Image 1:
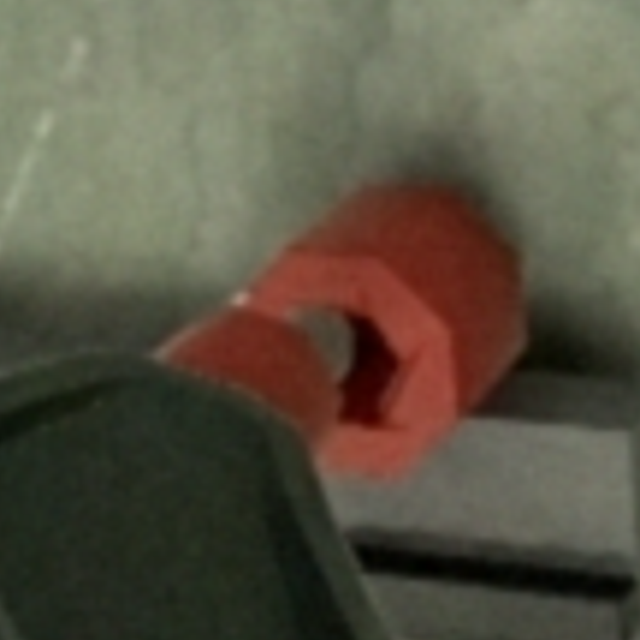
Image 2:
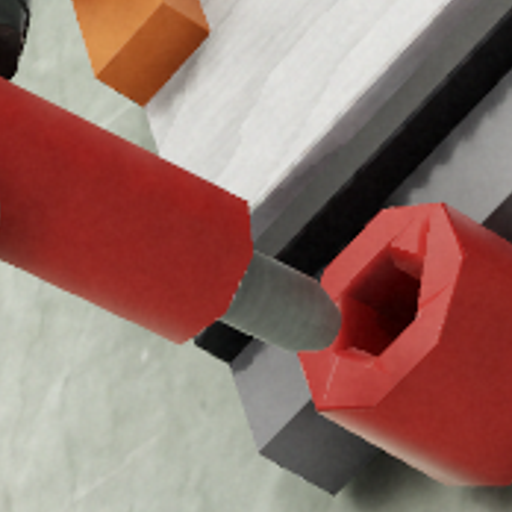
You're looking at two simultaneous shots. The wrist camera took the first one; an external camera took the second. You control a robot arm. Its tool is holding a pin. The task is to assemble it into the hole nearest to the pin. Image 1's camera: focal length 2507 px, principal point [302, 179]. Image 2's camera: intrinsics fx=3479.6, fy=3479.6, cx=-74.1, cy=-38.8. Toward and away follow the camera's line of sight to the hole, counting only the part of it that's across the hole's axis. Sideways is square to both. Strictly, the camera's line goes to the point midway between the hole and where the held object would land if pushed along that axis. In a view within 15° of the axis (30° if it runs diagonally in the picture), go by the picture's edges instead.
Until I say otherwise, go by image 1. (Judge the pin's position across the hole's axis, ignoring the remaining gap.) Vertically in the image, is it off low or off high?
High
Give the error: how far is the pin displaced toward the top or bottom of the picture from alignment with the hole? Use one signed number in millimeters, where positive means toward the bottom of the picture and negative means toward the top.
-2.4 mm
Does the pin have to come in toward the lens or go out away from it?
out
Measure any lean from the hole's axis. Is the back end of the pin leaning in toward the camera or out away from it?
toward
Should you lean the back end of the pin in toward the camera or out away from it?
away
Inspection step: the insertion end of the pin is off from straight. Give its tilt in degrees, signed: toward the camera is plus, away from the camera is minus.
-4°
